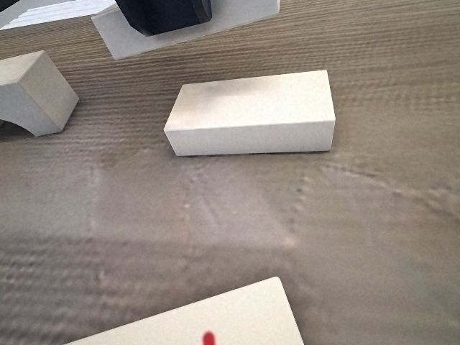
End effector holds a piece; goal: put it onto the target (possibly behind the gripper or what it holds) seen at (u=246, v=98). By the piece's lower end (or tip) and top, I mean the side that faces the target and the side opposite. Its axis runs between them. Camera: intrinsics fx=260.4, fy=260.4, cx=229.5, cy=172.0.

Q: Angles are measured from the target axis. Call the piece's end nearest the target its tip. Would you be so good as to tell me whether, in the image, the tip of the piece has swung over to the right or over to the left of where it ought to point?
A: It has swung 4° over to the right.

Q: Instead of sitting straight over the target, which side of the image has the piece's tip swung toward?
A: Right

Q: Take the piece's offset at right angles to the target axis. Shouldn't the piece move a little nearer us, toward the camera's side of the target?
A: Yes

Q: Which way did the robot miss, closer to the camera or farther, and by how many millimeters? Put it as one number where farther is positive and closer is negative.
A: +21 mm

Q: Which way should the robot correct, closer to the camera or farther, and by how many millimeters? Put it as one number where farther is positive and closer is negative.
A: -21 mm

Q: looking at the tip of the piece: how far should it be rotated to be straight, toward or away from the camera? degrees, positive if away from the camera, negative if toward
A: +8°

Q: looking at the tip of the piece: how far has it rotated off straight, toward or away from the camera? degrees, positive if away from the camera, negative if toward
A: -8°

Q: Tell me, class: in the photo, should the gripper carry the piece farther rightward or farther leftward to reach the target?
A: It should carry it farther rightward.
